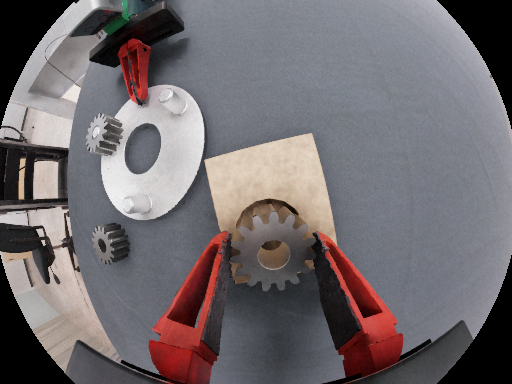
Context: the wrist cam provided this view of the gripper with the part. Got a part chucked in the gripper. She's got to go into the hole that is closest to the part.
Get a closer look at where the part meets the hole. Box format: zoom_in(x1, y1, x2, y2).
zoom_in(180, 170, 330, 320)
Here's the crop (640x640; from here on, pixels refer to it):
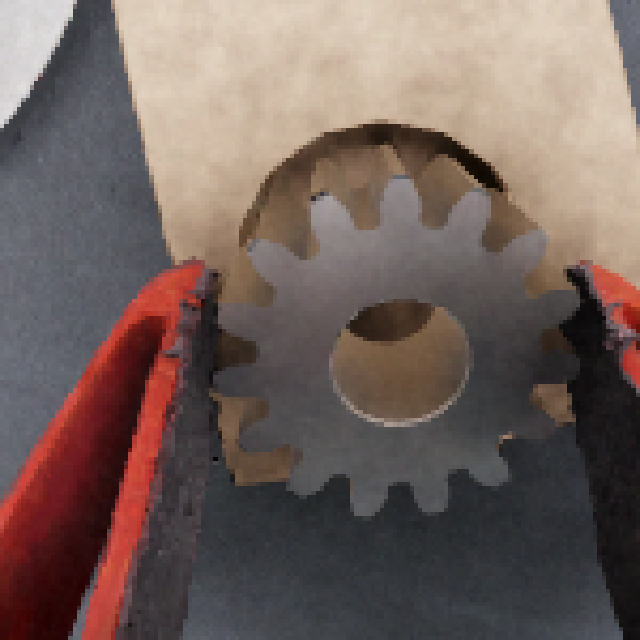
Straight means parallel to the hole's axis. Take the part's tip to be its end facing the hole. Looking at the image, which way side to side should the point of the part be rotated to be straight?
Right
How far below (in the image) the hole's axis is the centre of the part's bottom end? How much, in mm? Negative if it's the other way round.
2.2
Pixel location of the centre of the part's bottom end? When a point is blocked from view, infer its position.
(385, 293)
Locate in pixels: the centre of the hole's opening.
(383, 271)
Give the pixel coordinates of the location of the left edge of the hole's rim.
(235, 268)
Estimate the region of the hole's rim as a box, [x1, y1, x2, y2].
[236, 121, 531, 408]
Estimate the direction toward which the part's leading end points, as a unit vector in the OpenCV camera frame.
[0.01, -0.06, 1.00]
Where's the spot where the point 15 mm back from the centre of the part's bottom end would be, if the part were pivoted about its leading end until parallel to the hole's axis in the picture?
(381, 323)
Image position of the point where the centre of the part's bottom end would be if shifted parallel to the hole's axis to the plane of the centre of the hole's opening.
(385, 286)
